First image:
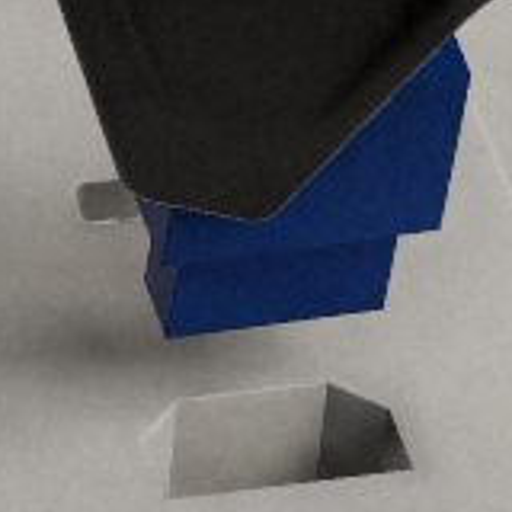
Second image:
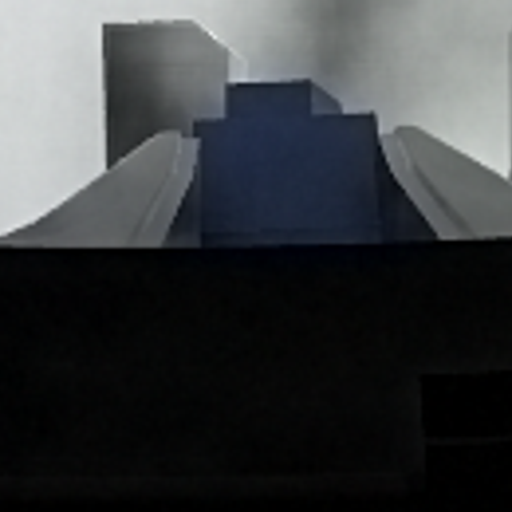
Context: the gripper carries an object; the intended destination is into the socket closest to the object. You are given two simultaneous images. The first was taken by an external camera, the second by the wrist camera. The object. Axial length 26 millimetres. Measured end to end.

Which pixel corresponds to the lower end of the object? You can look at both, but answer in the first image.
(260, 284)
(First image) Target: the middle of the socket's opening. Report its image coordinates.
(271, 436)
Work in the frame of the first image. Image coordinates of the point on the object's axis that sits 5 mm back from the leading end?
(268, 237)
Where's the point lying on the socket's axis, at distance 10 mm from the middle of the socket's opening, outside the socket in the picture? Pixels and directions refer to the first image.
(282, 334)
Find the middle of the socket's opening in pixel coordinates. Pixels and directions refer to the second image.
(175, 134)
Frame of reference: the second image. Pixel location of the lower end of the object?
(287, 182)
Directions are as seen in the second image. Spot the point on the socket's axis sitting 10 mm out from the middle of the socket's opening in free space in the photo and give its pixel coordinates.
(187, 193)
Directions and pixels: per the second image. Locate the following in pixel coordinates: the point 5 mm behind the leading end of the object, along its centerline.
(288, 215)
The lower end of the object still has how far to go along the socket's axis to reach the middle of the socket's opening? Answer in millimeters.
8.4 mm
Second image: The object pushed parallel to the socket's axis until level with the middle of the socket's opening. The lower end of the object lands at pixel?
(273, 133)
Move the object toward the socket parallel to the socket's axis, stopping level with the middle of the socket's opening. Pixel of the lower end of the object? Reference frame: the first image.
(250, 370)
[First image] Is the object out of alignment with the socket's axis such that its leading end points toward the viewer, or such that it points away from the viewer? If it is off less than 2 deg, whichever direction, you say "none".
away
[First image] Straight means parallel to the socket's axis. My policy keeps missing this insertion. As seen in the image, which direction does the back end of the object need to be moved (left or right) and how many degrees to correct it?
Left, 3 degrees
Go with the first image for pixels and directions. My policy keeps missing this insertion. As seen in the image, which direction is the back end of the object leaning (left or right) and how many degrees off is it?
Right, 3 degrees
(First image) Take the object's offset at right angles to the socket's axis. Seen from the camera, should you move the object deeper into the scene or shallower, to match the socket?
Shallower
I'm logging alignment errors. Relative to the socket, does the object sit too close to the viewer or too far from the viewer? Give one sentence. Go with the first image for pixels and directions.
It sits too far from the viewer.
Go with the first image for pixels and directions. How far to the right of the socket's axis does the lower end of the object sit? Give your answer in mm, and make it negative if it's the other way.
-2.0
